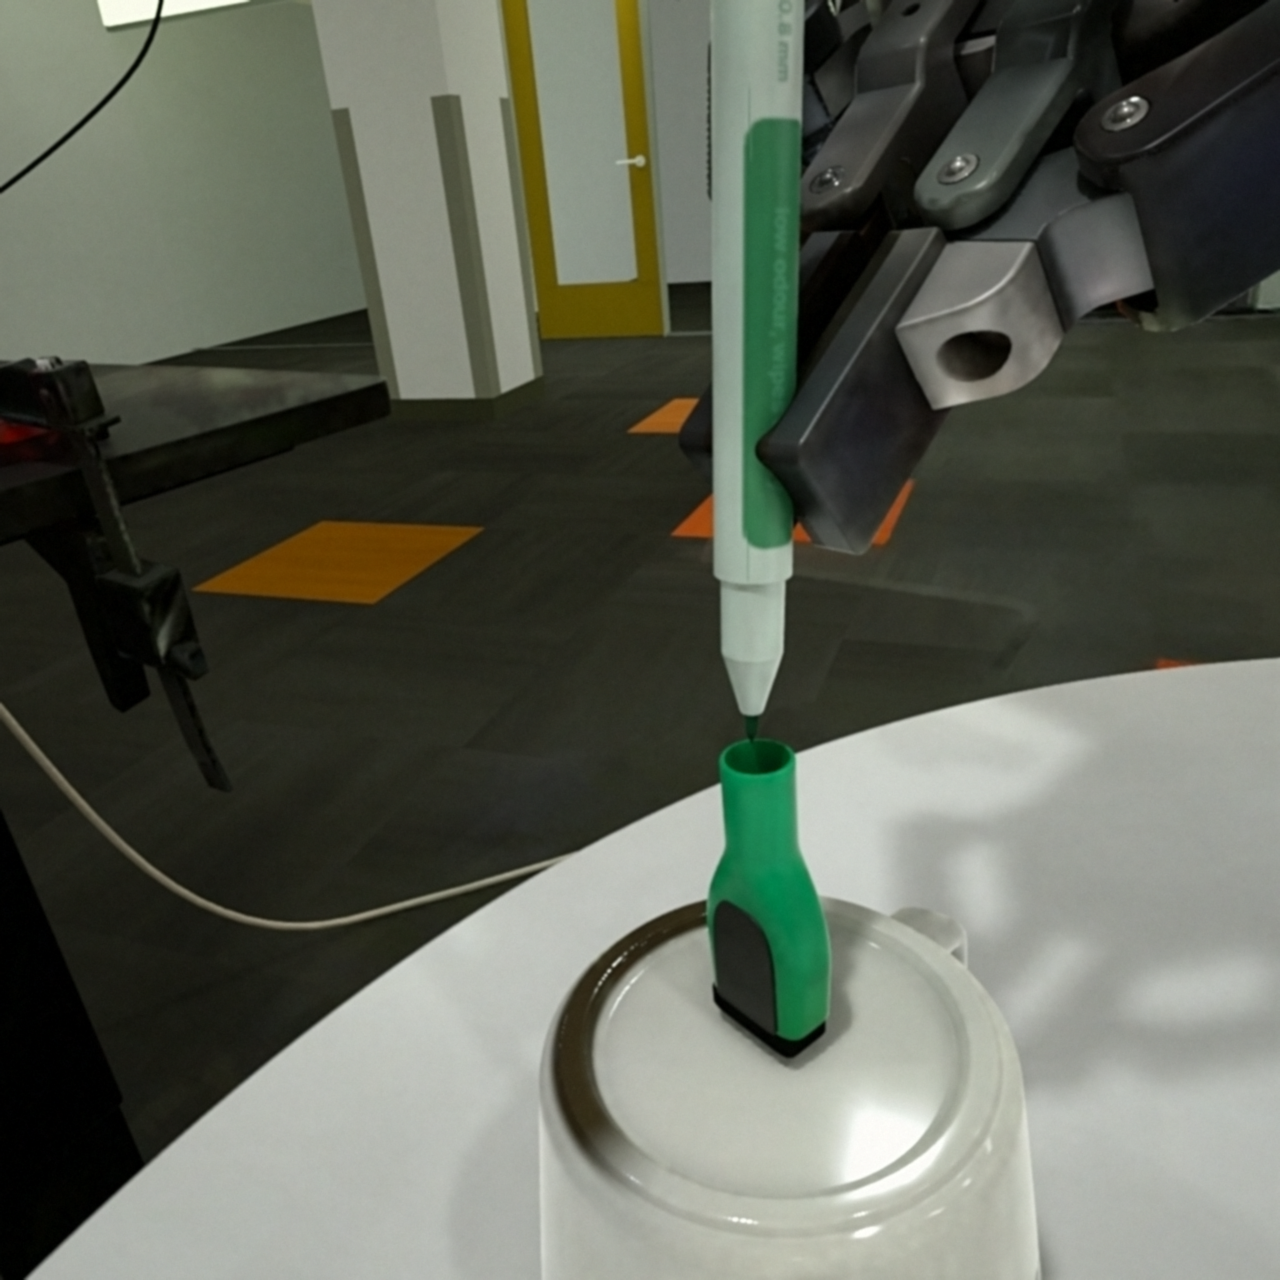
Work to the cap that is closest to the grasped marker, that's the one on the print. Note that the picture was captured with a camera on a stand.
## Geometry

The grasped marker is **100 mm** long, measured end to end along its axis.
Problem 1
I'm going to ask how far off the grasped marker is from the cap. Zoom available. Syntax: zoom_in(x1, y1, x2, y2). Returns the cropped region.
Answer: zoom_in(620, 550, 890, 820)
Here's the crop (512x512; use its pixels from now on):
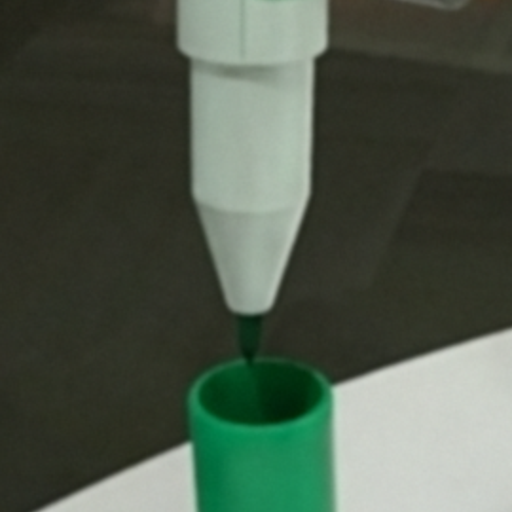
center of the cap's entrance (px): (260, 392)
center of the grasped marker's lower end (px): (249, 367)
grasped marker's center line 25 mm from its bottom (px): (251, 44)
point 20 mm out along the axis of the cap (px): (247, 147)
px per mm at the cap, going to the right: 13.5
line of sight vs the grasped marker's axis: 64 degrees
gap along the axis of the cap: 1.9 mm
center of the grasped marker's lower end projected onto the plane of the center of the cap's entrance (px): (250, 389)
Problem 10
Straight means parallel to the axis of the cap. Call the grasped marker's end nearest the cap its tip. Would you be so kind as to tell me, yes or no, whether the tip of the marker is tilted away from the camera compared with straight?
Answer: No
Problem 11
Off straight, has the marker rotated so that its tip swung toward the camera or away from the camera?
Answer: Toward the camera
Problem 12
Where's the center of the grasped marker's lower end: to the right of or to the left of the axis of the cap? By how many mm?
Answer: left, 0.7 mm
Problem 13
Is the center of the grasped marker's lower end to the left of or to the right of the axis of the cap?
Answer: left
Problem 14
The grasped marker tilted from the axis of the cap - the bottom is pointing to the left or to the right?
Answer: left
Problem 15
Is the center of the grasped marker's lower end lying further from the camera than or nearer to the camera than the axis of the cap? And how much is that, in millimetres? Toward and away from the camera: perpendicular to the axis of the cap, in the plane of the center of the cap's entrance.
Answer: further, 0.5 mm
